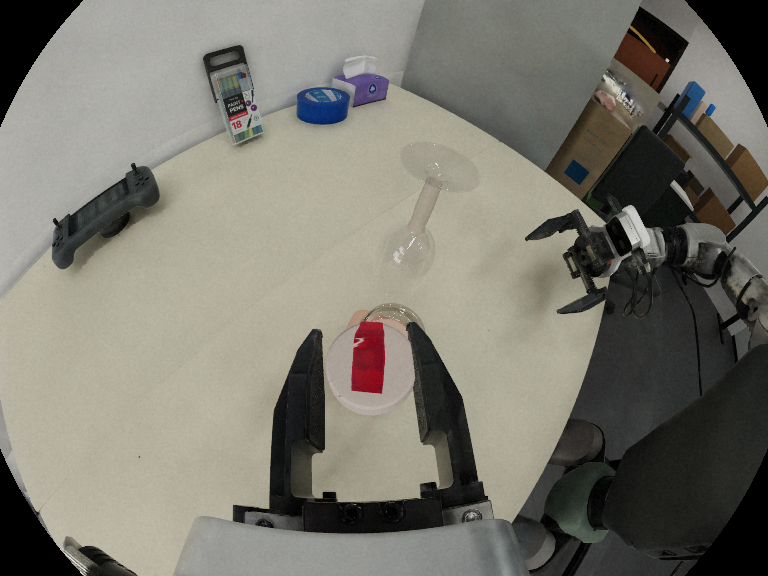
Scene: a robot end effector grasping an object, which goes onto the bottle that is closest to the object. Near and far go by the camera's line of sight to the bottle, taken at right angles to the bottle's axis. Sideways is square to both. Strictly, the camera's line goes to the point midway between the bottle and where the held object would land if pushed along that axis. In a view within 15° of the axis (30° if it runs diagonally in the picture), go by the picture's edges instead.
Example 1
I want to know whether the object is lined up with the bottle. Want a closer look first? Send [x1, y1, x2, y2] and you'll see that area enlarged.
[200, 230, 480, 510]
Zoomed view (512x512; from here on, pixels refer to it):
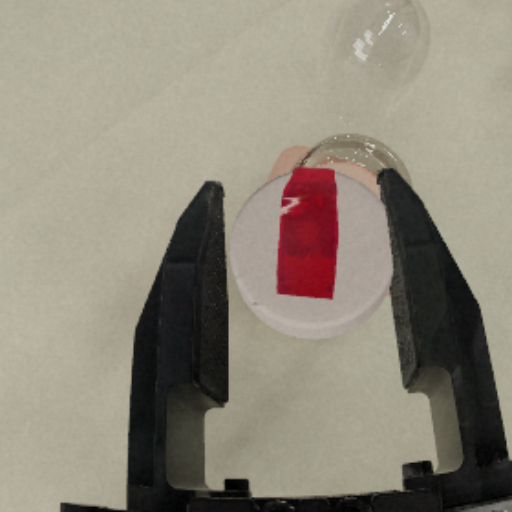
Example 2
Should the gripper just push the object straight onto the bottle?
No. Tilt the object's back end 8.5° to the right and 5.1° away from the viewer, pivoting on its lower end. Move the object 0.028 m away from the viewer. Then guide it straight on.
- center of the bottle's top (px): [355, 187]
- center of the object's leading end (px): [314, 259]
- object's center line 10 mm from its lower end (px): [313, 249]
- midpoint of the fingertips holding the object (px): [309, 179]
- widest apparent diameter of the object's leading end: 161 px
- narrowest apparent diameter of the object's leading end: 153 px
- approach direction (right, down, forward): [-0.18, 0.51, 0.84]
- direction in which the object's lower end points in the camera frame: [-0.01, 0.51, 0.86]
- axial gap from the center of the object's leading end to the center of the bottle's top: 0.010 m
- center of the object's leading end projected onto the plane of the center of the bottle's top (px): [308, 268]
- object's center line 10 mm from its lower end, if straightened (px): [320, 249]
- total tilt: 9.9°
